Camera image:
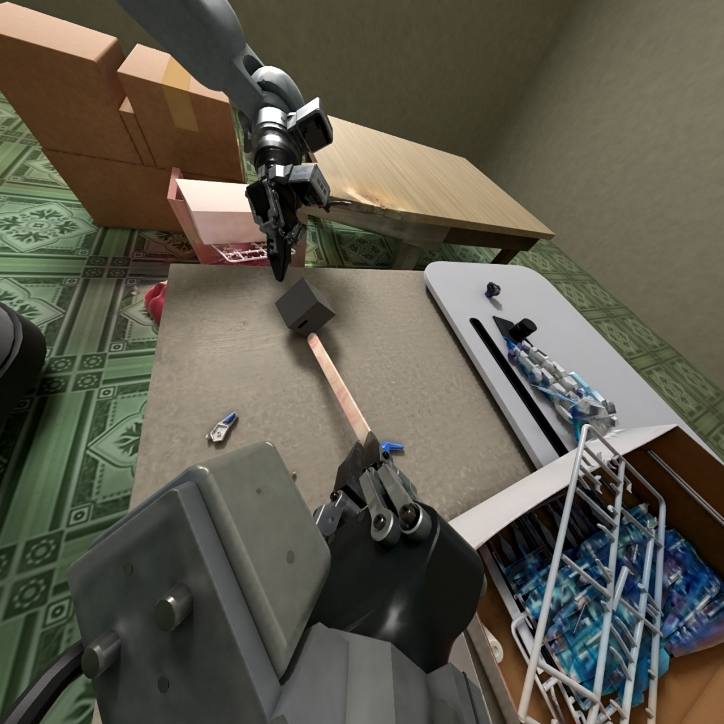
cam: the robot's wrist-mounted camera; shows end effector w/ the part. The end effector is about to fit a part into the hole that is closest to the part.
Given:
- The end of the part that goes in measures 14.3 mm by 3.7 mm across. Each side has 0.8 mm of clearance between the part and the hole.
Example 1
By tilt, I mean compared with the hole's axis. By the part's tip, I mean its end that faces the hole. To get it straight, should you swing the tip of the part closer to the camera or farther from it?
closer
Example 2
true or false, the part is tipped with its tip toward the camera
false
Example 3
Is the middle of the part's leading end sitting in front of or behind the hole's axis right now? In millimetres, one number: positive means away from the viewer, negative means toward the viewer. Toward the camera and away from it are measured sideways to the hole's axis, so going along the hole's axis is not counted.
5
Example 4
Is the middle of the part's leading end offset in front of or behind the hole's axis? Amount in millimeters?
behind, 5 mm
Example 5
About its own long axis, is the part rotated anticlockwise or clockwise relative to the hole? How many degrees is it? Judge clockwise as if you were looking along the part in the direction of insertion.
Unclear from this view: somewhere between 16.0° clockwise and 21.0° anticlockwise. A closer look or another angle would help.
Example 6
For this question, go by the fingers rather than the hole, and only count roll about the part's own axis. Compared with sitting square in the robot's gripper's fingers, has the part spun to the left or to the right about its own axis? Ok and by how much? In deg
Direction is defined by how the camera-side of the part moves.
Unclear from this view: probably between 23.0° left and 13.0° right. I'd look again from closer, or from another side.
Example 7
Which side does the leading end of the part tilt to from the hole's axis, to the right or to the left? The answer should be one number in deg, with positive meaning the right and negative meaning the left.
1.0
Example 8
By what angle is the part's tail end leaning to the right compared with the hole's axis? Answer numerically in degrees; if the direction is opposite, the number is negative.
-1.0
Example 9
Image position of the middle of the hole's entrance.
[302, 324]
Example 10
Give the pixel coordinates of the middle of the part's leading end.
[310, 335]
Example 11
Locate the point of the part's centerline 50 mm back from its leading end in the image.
[324, 360]
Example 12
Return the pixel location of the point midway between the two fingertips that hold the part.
[366, 437]
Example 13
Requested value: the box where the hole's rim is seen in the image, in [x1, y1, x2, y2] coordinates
[297, 319, 308, 328]
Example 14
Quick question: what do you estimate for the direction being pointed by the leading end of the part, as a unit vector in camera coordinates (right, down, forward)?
[-0.47, -0.68, 0.57]
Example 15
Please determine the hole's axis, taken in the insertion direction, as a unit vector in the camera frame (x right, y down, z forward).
[-0.51, -0.79, 0.33]
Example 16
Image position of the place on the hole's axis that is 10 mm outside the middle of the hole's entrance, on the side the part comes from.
[306, 329]
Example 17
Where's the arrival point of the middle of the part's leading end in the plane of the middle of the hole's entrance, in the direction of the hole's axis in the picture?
[304, 325]
